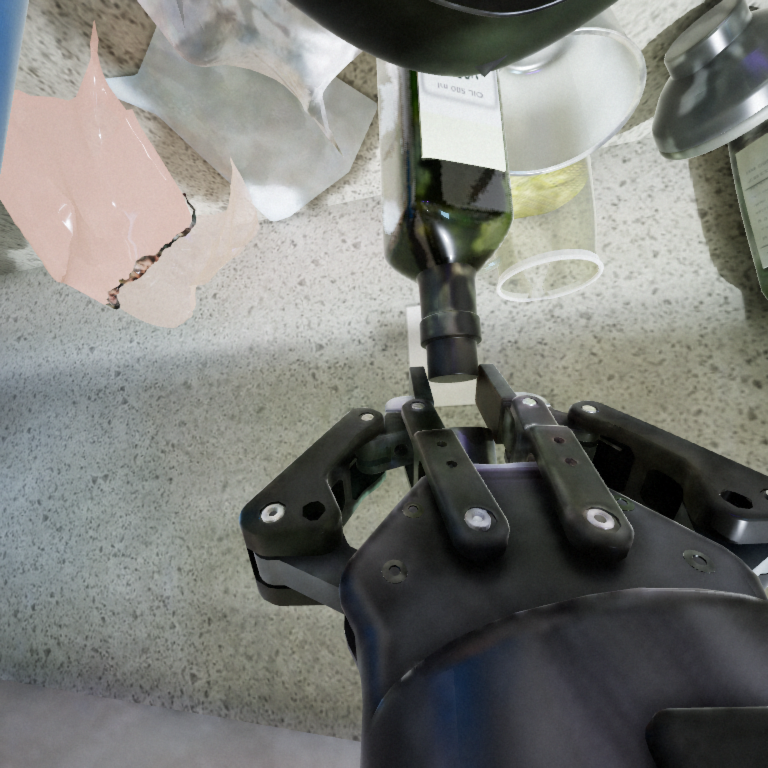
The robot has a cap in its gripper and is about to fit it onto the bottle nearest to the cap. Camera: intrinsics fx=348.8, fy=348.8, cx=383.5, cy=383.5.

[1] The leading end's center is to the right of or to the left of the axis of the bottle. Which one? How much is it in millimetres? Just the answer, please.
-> 0.4 mm right
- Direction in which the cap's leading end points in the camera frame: [-0.02, -0.96, 0.29]

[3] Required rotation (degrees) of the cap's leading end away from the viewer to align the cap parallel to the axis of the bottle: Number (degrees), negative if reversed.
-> -7

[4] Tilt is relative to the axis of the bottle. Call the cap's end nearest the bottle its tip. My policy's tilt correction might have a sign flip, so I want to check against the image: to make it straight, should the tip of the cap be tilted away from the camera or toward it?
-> The tip should be tilted toward the camera.

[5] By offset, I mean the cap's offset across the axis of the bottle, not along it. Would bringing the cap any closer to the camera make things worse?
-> Yes
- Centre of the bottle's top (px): [453, 379]
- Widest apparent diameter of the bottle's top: 51 px
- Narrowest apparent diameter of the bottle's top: 9 px
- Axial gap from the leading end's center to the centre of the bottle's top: 26.1 mm
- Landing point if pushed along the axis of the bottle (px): [453, 374]
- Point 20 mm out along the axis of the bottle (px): [456, 419]
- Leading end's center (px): [457, 432]
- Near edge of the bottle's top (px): [452, 374]
